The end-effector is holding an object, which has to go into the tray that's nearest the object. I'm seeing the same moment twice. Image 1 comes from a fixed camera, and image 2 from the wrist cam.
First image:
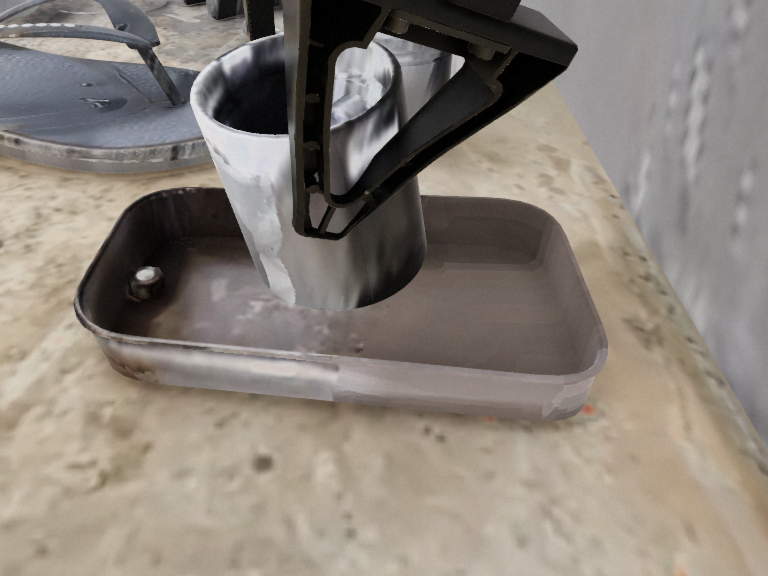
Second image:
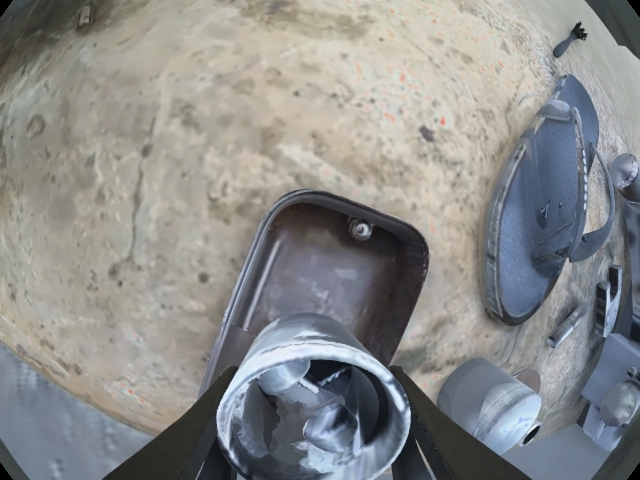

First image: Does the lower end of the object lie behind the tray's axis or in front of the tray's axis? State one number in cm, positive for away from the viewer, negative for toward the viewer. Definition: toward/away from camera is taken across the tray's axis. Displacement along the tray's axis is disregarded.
0.00
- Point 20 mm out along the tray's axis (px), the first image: [341, 216]
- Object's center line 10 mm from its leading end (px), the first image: [336, 228]
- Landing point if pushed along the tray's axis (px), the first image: [340, 265]
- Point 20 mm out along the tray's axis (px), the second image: [305, 382]
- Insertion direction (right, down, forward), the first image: [-0.04, 0.77, 0.63]
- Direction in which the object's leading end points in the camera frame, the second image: [-0.02, 0.08, 1.00]
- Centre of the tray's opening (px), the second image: [302, 360]
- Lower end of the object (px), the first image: [340, 249]
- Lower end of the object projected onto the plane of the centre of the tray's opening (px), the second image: [302, 360]
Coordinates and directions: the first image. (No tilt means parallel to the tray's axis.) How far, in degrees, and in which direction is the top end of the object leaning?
8.3° to the left
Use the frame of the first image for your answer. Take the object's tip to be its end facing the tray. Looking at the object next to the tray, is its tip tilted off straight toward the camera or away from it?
Its tip is tilted off away from the camera.
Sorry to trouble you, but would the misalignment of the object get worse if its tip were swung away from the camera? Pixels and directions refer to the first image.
Yes
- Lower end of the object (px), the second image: [303, 367]
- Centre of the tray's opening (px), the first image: [341, 265]
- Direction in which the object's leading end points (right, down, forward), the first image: [0.10, 0.66, 0.75]
